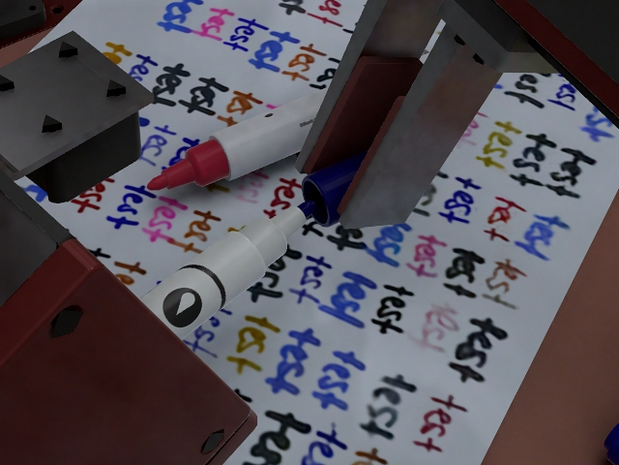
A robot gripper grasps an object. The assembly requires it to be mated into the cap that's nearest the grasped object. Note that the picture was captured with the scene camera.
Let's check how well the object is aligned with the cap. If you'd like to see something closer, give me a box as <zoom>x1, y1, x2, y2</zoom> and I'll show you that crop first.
<zoom>210, 120, 370, 280</zoom>
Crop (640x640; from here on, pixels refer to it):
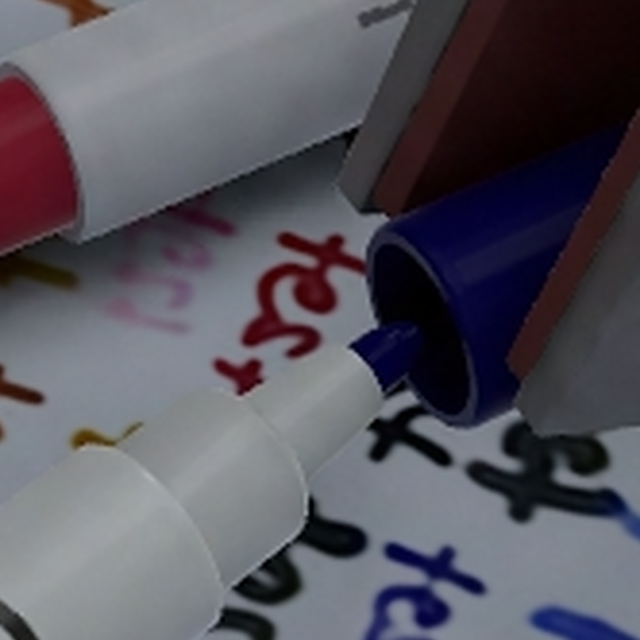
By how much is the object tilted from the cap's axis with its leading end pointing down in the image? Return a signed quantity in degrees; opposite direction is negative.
-12
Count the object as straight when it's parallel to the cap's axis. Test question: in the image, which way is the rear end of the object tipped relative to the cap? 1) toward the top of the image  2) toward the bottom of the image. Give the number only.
2
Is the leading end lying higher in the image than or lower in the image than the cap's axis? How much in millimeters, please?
higher, 0.1 mm
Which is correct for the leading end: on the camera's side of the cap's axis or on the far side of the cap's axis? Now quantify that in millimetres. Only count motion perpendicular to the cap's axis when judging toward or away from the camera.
camera's side, 1.2 mm
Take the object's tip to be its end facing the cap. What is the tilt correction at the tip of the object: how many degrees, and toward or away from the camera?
6° toward the camera
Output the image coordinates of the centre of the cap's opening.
(420, 329)
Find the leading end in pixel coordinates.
(421, 328)
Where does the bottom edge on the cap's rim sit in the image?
(458, 415)
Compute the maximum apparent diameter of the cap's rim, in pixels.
186 px
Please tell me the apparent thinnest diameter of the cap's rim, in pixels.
68 px
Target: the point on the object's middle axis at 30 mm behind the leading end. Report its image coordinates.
(117, 559)
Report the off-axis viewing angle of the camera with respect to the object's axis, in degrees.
63°
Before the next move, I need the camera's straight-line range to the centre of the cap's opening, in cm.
36.0 cm
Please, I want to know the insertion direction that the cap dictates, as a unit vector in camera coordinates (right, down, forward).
[0.85, -0.39, 0.35]
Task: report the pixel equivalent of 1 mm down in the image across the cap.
13.7
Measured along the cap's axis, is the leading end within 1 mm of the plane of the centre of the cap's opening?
yes
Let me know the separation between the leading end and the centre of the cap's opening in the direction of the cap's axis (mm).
0.3 mm
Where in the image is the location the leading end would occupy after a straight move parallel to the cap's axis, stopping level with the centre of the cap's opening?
(425, 326)
